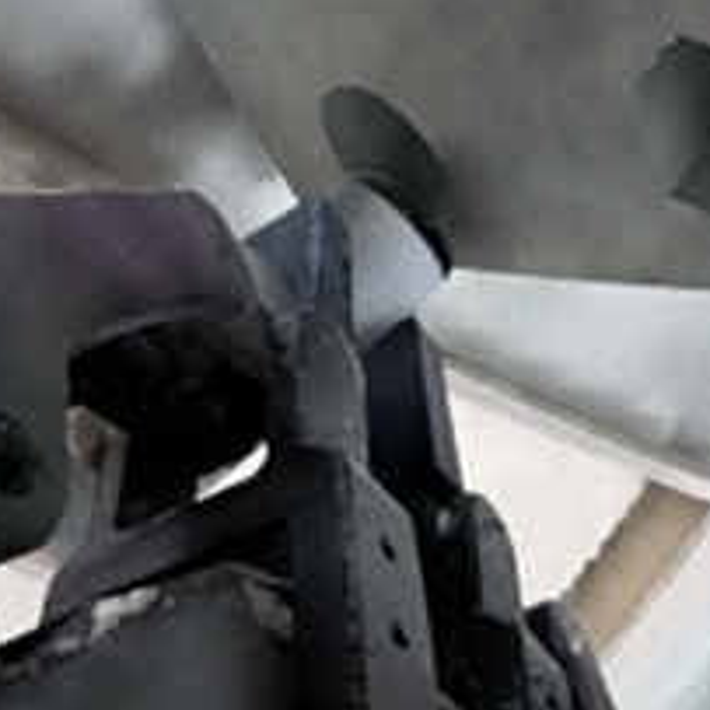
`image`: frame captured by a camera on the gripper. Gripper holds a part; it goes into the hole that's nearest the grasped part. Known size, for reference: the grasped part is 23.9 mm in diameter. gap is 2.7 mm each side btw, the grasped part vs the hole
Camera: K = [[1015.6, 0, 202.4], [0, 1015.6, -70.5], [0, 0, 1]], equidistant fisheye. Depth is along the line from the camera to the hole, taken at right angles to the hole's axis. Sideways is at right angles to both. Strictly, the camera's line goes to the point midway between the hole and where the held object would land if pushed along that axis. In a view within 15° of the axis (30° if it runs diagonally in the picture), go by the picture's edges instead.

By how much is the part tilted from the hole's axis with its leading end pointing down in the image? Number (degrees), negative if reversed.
-1
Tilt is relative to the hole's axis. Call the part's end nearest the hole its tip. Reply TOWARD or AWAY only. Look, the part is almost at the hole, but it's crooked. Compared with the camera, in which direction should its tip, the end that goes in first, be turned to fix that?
AWAY
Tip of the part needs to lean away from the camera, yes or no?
Yes
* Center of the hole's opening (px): [384, 159]
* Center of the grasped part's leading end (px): [407, 219]
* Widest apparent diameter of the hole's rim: 176 px
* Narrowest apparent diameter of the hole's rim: 82 px
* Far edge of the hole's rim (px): [357, 186]
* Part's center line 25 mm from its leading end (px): [294, 321]
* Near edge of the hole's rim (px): [415, 127]
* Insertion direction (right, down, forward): [0.76, -0.47, 0.45]
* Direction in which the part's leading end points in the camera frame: [0.76, -0.57, 0.31]
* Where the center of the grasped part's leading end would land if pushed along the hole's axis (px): [420, 207]
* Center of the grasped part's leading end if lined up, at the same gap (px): [370, 171]
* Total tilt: 10°
